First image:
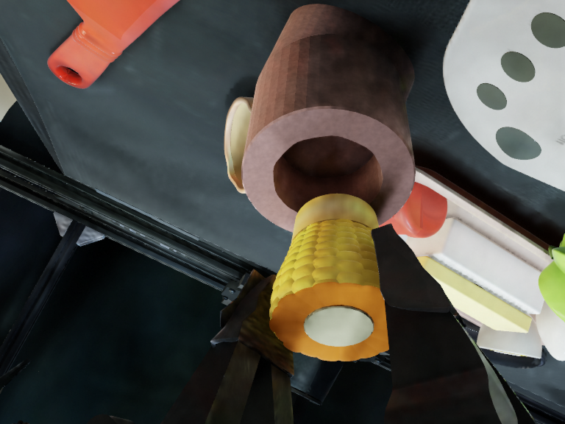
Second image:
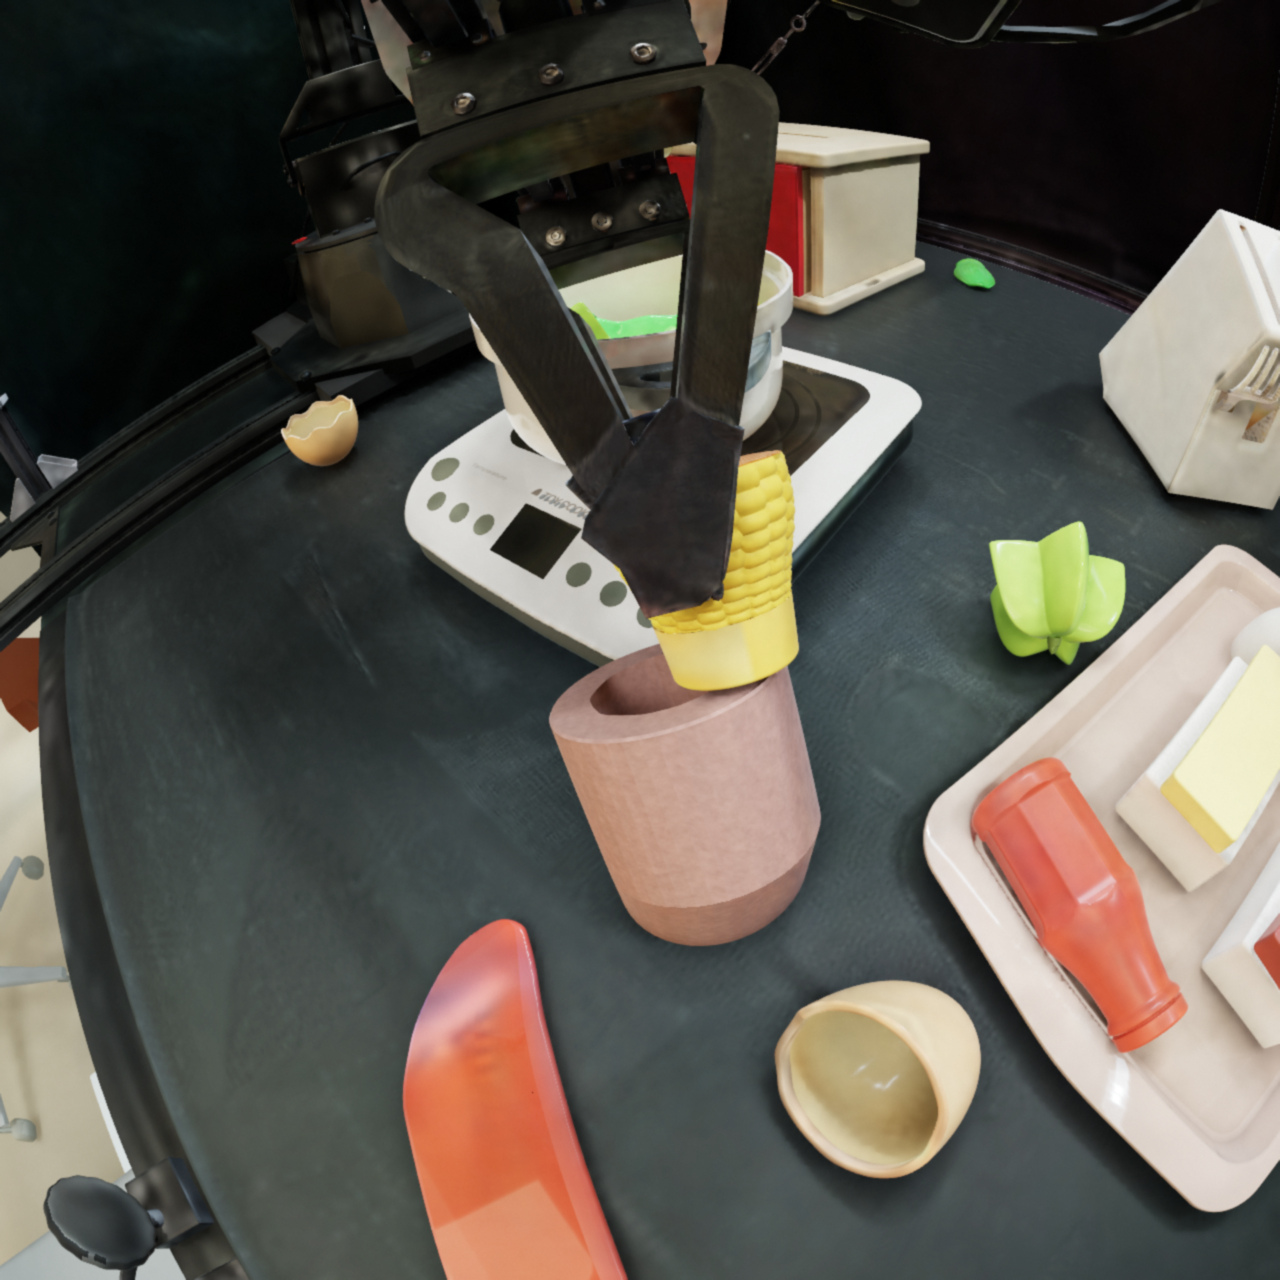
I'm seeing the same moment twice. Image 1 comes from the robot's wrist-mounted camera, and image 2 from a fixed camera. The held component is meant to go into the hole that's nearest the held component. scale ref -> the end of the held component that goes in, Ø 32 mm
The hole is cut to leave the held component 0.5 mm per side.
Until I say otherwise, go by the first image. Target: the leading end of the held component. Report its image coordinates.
(335, 222)

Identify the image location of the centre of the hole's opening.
(327, 180)

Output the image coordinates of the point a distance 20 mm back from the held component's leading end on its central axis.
(337, 271)

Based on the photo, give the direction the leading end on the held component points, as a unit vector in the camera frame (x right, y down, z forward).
[0.05, -0.70, 0.71]

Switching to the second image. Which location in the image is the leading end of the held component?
(736, 663)

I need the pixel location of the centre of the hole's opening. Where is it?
(663, 678)

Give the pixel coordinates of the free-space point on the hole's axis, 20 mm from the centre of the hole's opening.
(636, 590)

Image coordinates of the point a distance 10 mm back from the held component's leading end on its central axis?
(724, 617)

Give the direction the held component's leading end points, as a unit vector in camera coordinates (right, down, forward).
[0.28, 0.92, 0.27]

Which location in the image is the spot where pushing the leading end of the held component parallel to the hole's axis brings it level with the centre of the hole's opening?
(738, 669)

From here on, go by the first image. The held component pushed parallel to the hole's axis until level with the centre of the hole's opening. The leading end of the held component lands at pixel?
(335, 219)

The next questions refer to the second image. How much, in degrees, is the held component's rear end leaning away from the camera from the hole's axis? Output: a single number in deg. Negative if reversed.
1

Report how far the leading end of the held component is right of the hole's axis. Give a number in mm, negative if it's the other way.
15

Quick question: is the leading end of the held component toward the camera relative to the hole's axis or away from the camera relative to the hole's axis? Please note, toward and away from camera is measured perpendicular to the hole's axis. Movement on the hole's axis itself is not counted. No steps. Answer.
toward

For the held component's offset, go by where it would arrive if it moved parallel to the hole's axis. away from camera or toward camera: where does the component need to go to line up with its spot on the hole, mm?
away from camera, 7 mm
